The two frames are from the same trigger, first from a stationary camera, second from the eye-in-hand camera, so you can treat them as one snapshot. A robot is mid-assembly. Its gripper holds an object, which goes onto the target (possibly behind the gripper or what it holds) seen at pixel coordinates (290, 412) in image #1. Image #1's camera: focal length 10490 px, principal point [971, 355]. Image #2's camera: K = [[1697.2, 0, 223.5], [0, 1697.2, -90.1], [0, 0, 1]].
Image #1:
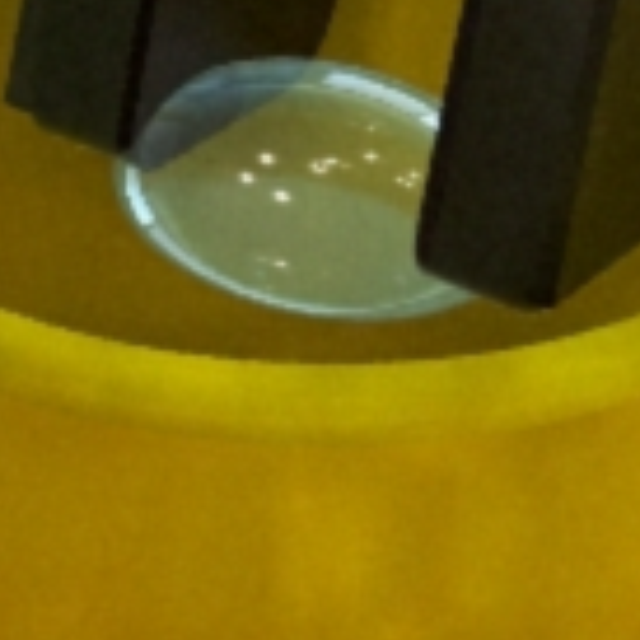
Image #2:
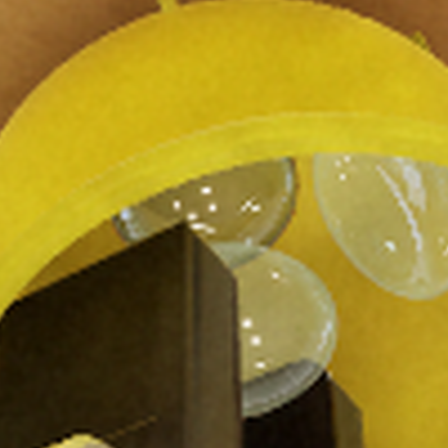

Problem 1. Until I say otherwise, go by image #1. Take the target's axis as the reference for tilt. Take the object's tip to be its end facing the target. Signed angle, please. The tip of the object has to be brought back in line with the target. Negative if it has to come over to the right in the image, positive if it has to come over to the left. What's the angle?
-7°
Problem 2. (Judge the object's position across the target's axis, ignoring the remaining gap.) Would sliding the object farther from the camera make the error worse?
Yes
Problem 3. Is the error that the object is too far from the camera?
Yes
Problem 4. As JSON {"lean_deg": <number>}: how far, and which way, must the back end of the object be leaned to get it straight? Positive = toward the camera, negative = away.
{"lean_deg": 5}
